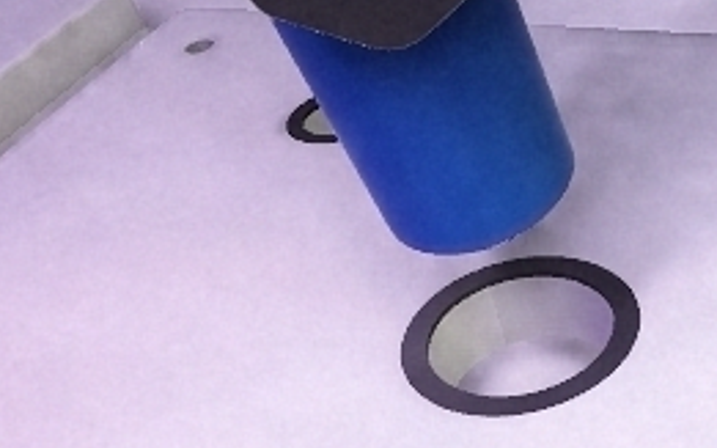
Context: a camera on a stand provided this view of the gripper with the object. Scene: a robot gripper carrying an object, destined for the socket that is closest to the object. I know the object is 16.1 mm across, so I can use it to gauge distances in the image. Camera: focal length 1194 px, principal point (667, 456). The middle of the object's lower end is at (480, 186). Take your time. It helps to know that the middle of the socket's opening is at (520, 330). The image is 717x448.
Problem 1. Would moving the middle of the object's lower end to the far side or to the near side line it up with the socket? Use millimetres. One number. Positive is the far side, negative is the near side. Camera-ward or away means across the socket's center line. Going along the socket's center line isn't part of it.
0
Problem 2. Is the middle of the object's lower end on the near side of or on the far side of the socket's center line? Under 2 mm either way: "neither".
neither
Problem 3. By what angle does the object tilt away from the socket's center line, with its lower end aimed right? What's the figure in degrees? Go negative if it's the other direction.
8.0
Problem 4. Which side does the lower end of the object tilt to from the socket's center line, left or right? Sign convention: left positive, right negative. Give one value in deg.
-8.0
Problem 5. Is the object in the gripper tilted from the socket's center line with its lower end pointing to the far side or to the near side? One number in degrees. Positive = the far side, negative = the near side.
5.7
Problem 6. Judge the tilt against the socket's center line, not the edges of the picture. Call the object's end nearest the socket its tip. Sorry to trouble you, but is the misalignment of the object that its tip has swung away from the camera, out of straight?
Yes
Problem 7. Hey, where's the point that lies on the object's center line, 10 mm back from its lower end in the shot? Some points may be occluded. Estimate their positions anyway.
(433, 85)
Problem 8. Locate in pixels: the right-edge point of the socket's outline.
(612, 306)
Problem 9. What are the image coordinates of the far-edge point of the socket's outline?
(505, 275)
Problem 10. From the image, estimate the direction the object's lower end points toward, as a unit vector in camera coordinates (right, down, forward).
[0.23, 0.57, 0.79]
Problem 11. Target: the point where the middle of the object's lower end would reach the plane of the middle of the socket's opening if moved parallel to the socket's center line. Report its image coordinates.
(520, 332)
